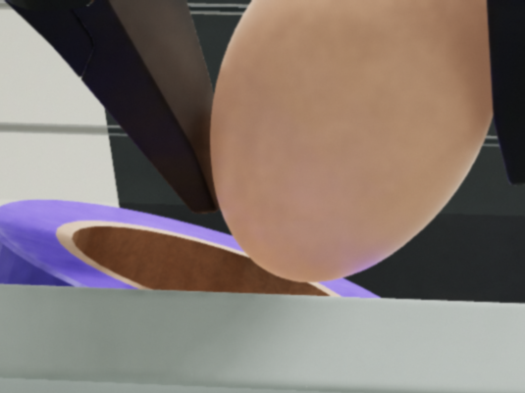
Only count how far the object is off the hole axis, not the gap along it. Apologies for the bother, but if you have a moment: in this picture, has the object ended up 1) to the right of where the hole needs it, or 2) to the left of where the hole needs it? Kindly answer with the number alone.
1
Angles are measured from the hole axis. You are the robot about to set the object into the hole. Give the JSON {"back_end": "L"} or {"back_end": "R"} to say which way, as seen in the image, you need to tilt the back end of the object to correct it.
{"back_end": "L"}
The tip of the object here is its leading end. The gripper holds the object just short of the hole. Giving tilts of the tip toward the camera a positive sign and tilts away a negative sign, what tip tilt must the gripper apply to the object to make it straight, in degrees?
+9°
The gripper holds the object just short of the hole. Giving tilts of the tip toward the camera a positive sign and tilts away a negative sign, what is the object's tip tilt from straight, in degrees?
-9°
